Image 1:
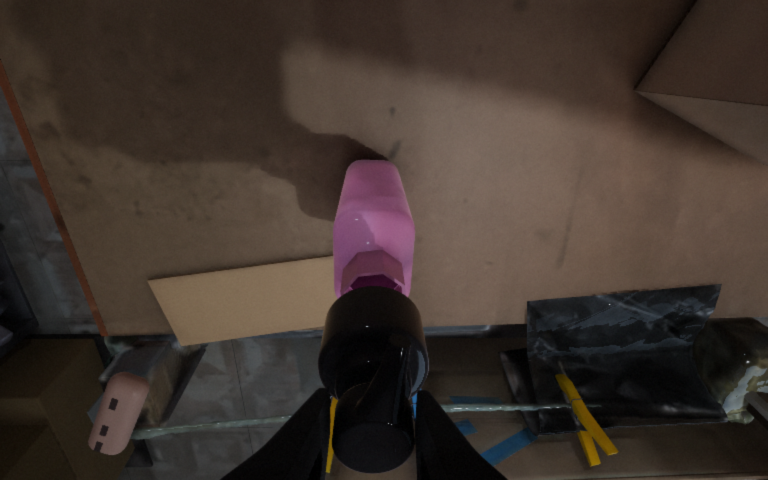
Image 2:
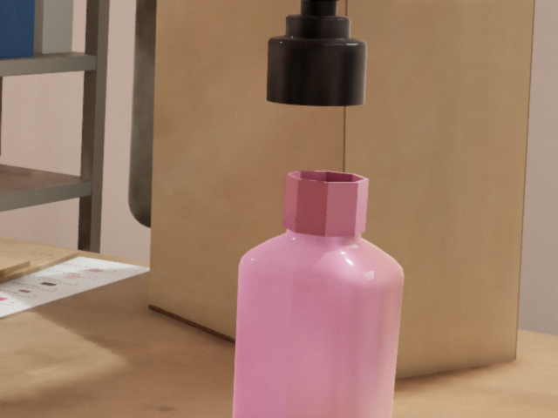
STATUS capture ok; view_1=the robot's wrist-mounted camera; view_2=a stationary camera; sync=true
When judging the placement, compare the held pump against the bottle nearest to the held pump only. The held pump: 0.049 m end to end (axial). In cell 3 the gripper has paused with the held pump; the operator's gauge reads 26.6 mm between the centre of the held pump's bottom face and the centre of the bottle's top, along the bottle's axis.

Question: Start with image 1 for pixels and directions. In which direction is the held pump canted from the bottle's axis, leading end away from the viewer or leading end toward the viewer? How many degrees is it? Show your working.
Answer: Leading end at [373, 327]
30 mm back along its center line: [373, 390]
If it were straight, that would be at [374, 392]
The difference has a component of 1.8 px toward the viewer
At about 2.46 px/mm, that's 1.8 / 2.46 = 0.7 mm
Its back end leans asin(0.7 / 30) = 1° that way, so its leading end points away from the viewer
Answer: away, 1°

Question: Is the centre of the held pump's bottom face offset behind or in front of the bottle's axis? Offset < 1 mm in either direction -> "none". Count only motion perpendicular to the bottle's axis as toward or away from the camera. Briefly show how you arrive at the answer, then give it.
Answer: Image 1: leading end at [373, 327], bottle at [373, 299]
Image 2: leading end at [315, 101], bottle at [327, 176]
Let g be the gap along the axis, d the offset away from image 1's camera, and s the offset to the right in image 1
s ≈ -0.3 mm
In image 1 it looks 9.9 mm out along the axis: 0.57 g + 0.82 d = 9.9
In image 2 it looks 26.7 mm out along the axis: 0.99 g - 0.07 d + 0.13 s = 26.7
Solving: g = 26.6 mm, d = -6.4 mm
Answer: in front

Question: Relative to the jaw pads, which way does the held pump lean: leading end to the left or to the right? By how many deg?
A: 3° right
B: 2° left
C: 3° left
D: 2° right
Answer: B

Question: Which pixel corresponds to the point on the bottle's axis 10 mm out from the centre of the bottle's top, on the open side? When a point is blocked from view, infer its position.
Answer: [374, 314]

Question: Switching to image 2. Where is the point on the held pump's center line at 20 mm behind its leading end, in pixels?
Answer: [317, 45]

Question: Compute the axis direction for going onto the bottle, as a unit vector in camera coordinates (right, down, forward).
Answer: [-0.06, 0.98, 0.17]

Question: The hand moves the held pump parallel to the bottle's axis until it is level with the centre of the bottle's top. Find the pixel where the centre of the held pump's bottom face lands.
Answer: [310, 174]

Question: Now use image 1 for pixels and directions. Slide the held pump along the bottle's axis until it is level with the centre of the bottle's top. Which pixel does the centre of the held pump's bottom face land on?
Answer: [373, 287]

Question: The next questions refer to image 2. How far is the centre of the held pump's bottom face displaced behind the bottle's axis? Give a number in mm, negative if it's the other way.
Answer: 2.7

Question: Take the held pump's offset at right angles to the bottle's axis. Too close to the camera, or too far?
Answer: Too far.

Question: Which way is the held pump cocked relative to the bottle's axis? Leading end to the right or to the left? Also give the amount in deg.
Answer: right, 1°
